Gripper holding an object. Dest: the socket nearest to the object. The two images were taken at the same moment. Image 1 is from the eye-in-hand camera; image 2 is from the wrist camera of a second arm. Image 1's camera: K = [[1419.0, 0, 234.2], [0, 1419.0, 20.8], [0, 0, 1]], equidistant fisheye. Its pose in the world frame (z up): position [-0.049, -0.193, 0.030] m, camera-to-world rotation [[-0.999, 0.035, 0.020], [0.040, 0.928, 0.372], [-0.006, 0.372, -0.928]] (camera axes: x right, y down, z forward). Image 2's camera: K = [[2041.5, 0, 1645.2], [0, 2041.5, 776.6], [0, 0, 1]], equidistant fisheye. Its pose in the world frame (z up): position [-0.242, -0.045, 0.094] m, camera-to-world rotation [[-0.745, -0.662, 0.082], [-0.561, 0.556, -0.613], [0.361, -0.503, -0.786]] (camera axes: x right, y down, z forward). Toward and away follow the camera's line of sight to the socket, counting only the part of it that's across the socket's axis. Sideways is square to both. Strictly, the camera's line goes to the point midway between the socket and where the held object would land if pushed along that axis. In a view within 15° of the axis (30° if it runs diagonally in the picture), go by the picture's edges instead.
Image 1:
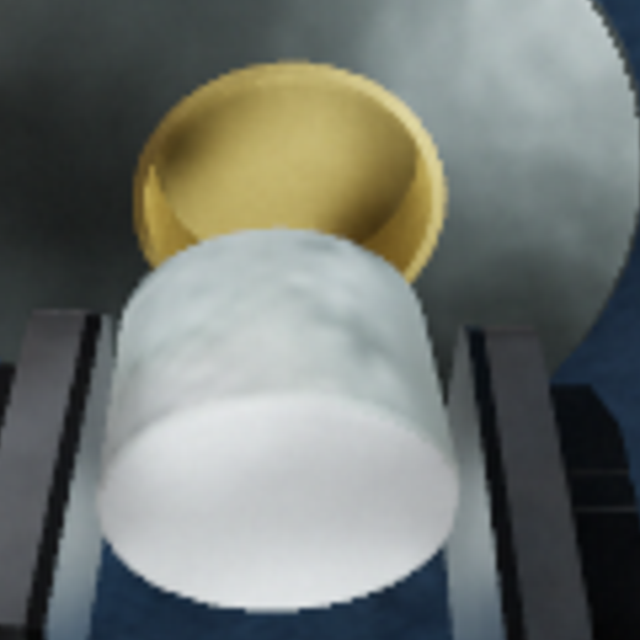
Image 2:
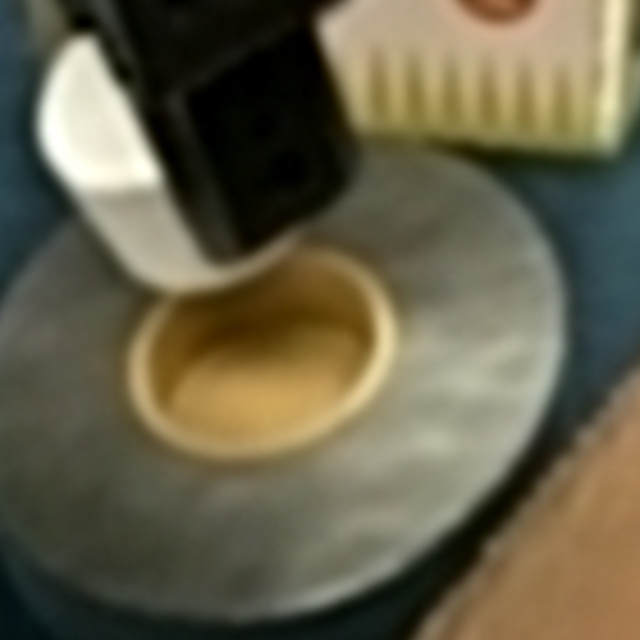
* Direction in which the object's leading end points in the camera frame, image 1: [-0.01, -0.57, 0.82]
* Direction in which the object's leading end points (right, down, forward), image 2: [-0.23, 0.36, 0.90]
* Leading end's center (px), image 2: (223,189)
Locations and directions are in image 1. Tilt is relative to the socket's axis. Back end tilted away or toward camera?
away
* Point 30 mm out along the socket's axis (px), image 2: (227,184)
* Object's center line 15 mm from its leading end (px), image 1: (277,449)
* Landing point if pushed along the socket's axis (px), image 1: (268,205)
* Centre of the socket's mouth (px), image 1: (289,206)
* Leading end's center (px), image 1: (272,334)
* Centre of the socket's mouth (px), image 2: (260,347)
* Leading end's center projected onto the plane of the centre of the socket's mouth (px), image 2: (253,335)
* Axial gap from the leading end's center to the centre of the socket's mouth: 27 mm
